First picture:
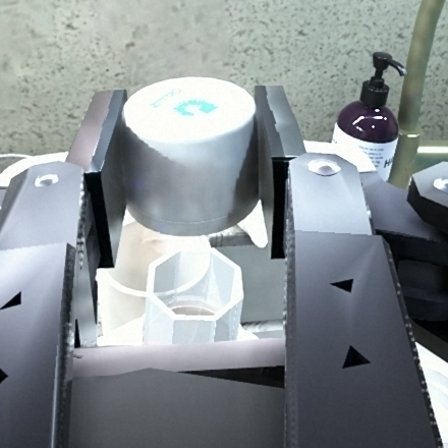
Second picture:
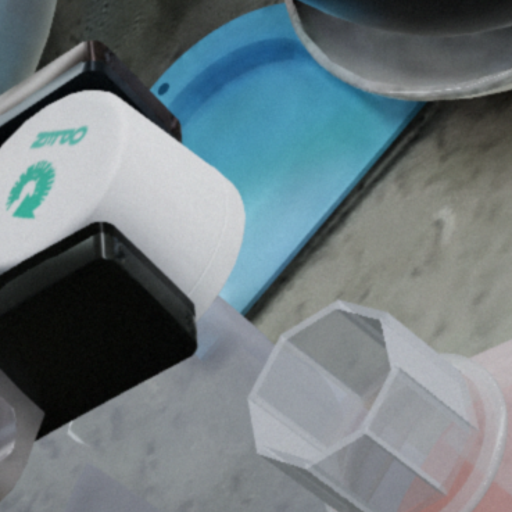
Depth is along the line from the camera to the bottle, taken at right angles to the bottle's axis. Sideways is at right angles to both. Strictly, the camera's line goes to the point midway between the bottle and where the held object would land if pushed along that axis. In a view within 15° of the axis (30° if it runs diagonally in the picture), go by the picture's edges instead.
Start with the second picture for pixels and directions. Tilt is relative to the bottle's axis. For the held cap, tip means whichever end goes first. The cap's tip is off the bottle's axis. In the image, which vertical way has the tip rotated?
Down

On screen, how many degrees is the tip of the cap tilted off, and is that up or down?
2°, down

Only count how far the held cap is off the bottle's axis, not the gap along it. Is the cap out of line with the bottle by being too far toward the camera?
No

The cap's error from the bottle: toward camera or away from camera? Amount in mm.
Away from camera, 4.5 mm.

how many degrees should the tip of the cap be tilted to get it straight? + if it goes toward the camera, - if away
-6°
